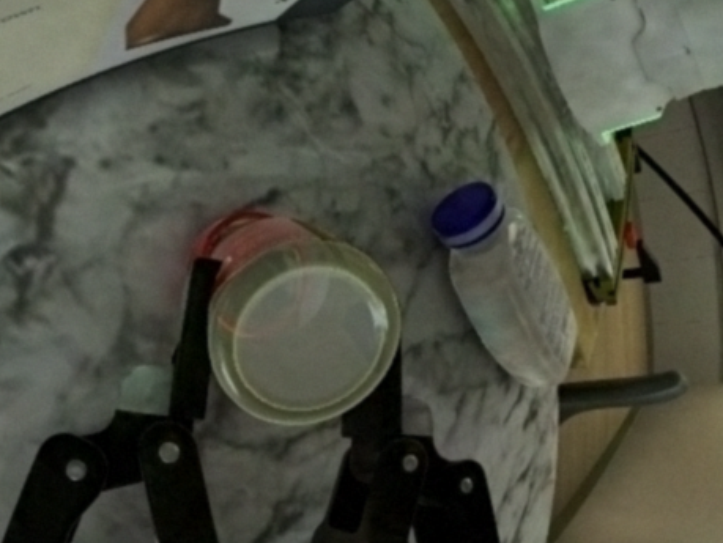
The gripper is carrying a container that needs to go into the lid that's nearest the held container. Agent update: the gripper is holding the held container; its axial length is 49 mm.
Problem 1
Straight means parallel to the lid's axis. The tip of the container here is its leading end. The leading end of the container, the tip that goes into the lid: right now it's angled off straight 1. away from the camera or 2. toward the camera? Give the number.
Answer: 1

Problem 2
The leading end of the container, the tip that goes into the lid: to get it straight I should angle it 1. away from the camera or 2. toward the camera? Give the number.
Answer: 2

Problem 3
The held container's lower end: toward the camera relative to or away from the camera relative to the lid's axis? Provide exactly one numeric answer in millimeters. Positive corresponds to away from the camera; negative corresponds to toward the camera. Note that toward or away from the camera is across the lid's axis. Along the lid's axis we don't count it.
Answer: -5.8

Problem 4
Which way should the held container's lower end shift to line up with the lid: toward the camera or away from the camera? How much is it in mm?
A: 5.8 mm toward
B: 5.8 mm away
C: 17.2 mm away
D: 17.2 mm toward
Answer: B

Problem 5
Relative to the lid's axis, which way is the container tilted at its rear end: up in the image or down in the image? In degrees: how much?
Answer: down, 17.8 degrees

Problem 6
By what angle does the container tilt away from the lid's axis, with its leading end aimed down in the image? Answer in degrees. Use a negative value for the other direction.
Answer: -17.8
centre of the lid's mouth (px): (259, 272)
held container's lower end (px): (268, 281)
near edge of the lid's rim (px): (206, 283)
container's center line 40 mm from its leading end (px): (301, 330)
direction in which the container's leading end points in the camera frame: [-0.27, -0.33, 0.90]
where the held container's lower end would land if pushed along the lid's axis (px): (246, 285)
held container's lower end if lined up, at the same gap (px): (281, 267)
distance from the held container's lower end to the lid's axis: 6.8 mm
